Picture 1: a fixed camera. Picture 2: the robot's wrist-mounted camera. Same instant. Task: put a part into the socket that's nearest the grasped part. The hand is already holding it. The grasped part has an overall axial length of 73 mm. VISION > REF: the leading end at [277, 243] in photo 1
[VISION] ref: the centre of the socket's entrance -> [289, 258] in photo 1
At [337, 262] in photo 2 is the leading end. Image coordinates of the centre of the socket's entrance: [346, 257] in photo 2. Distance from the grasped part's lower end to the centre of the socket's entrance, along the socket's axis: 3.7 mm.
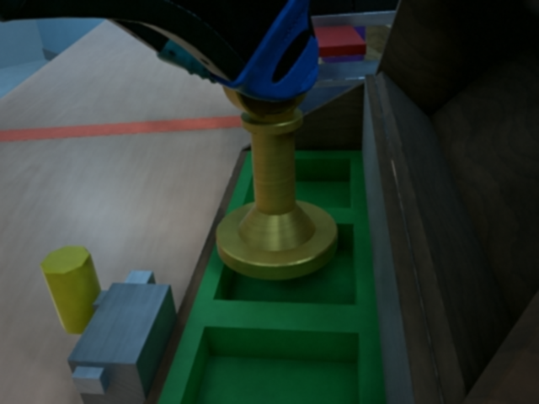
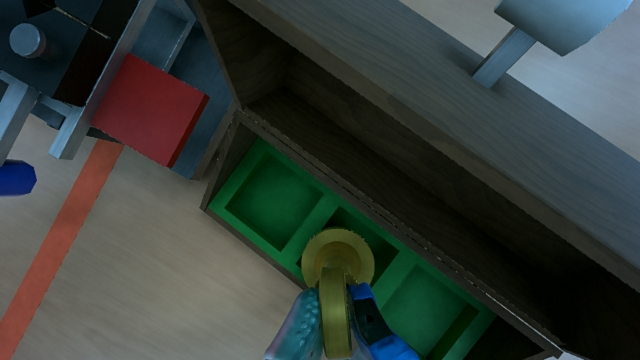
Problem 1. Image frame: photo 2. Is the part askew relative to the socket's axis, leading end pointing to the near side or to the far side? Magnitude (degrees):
far side, 1°
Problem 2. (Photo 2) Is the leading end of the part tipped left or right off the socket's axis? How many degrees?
0°
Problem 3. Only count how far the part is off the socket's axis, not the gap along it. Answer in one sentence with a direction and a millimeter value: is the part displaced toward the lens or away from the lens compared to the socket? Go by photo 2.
It is displaced 1.4 mm away from the lens.
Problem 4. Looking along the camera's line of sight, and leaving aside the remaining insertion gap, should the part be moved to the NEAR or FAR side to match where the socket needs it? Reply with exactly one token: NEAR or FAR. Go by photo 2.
NEAR
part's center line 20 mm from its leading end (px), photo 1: [274, 190]
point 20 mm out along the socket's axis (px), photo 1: [287, 206]
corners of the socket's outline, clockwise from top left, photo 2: [339, 204], [400, 250], [354, 311], [294, 264]
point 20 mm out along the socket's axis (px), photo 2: [348, 268]
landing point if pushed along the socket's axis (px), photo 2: [337, 260]
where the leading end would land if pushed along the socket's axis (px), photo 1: [277, 251]
